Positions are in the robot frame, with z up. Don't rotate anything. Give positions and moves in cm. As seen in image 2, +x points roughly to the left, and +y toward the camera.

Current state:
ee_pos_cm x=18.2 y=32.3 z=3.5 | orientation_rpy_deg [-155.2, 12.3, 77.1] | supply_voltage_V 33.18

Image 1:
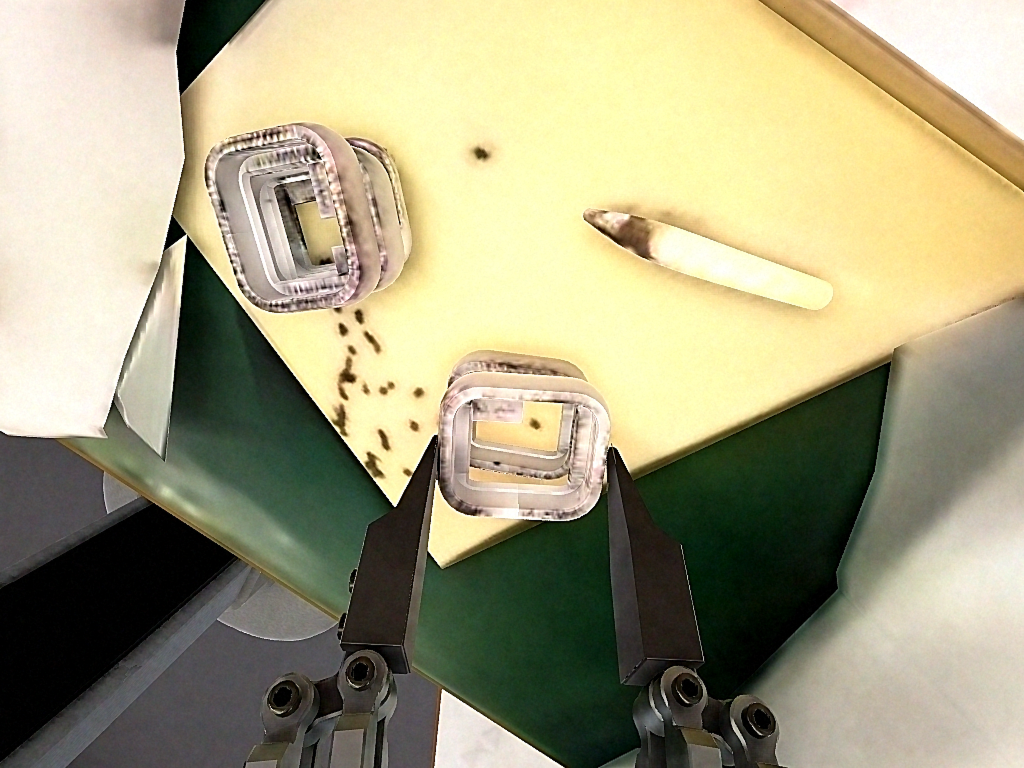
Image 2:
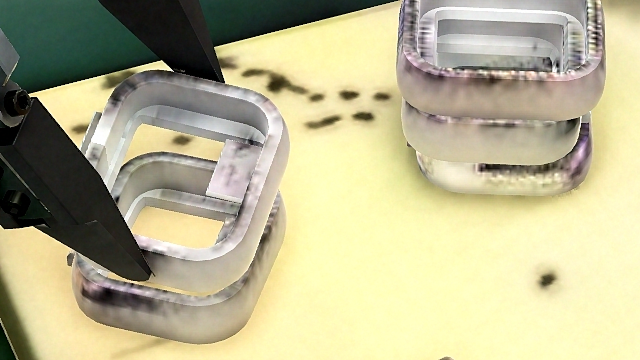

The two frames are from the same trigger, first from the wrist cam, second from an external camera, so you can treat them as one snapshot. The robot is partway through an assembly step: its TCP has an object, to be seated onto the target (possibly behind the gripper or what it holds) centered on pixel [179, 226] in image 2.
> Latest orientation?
[-155.2, 12.3, 77.1]
